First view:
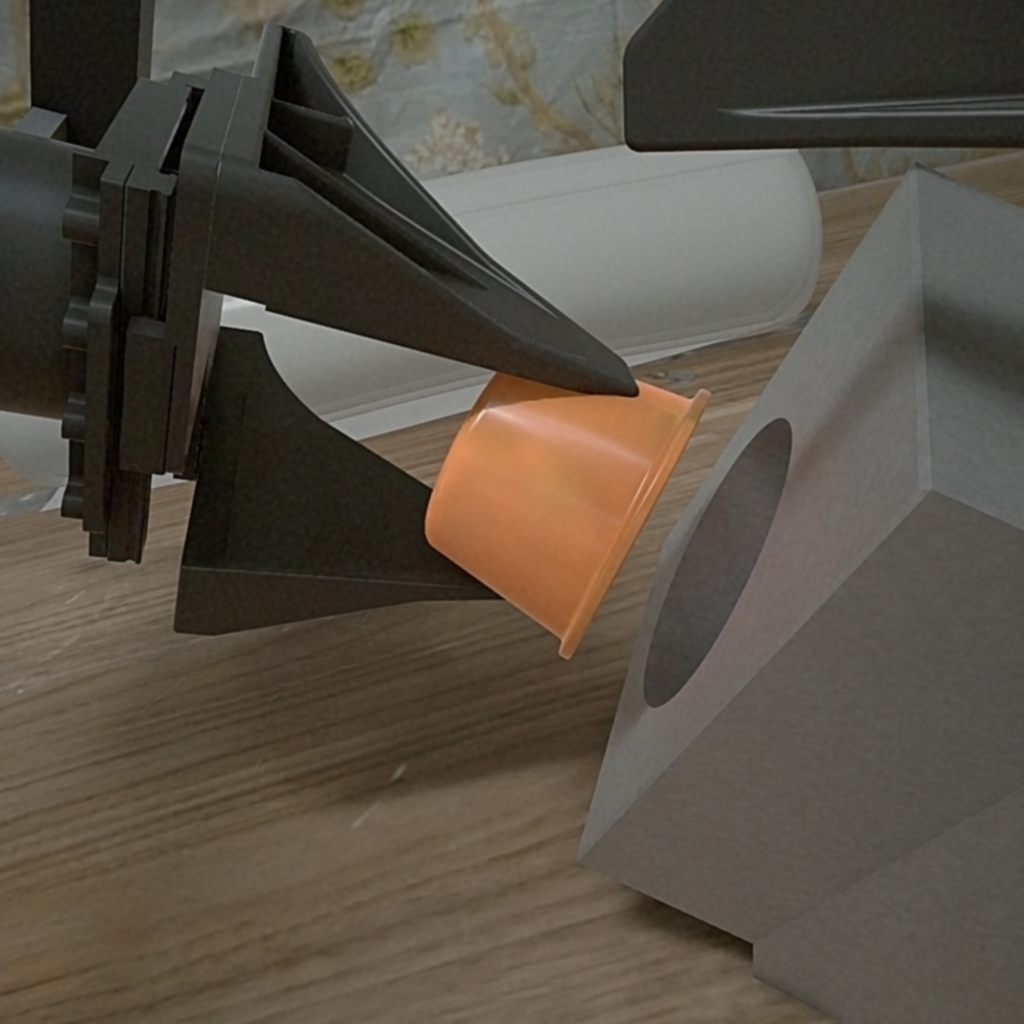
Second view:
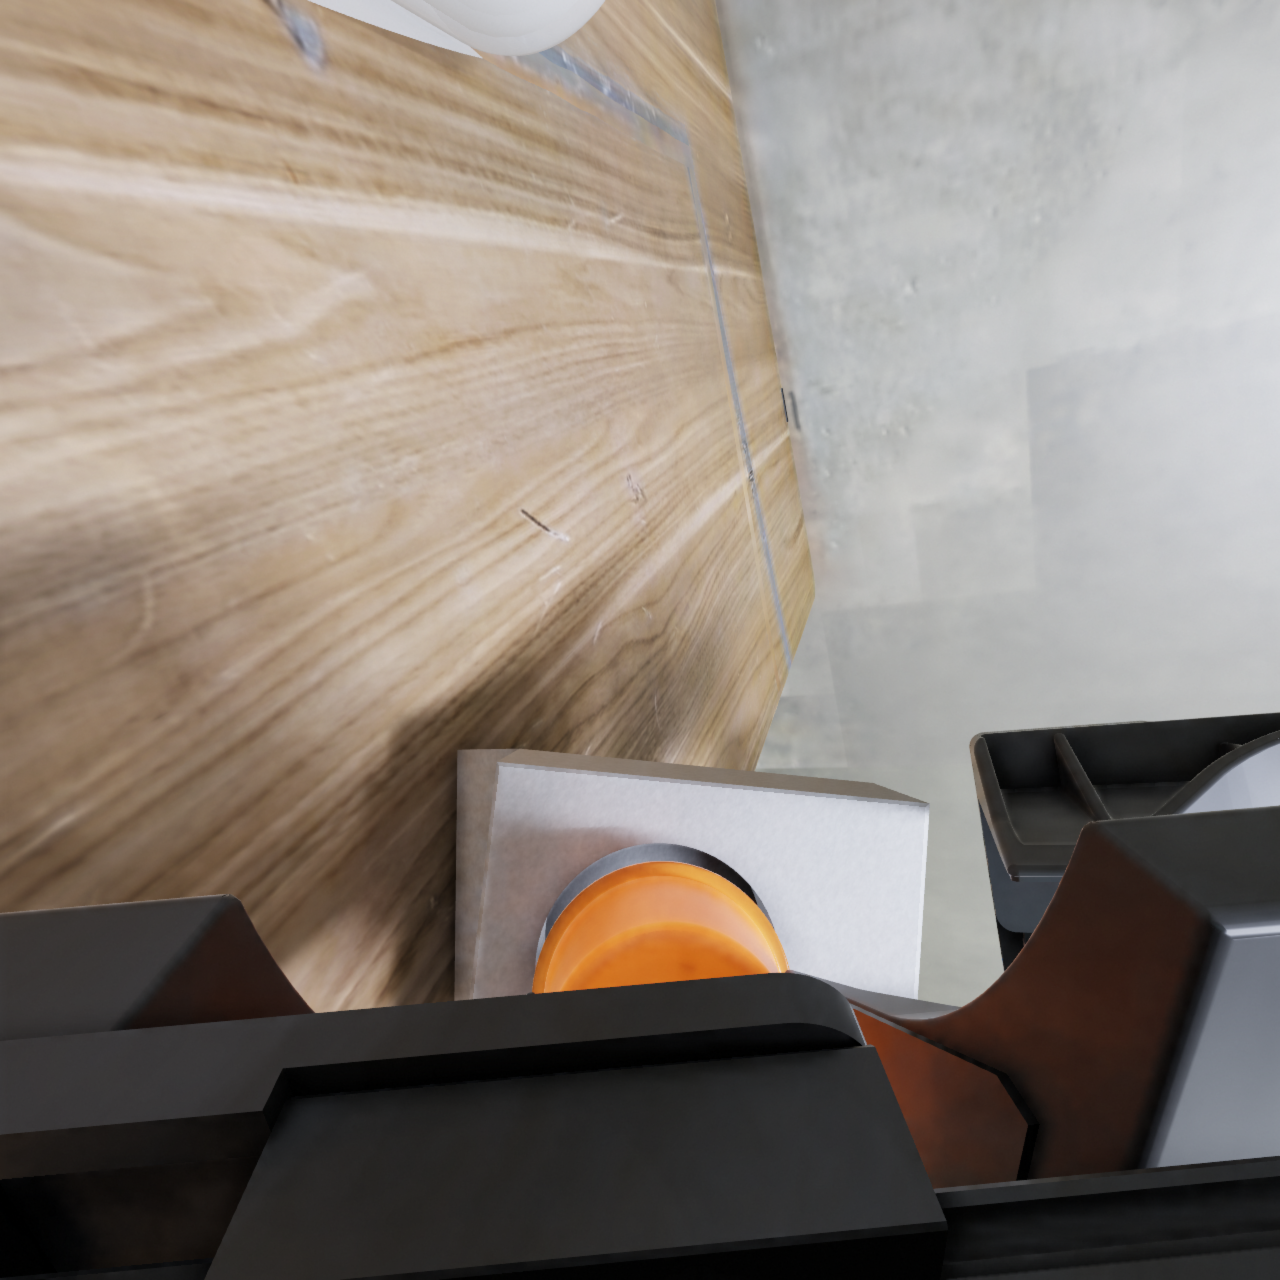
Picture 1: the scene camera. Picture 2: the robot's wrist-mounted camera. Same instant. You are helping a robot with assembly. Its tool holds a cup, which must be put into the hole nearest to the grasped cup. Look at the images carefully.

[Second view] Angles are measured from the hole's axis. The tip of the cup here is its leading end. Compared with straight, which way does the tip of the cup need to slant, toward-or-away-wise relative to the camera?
Toward the camera
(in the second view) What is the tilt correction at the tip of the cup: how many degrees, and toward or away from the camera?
7° toward the camera
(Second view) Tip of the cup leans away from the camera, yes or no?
Yes
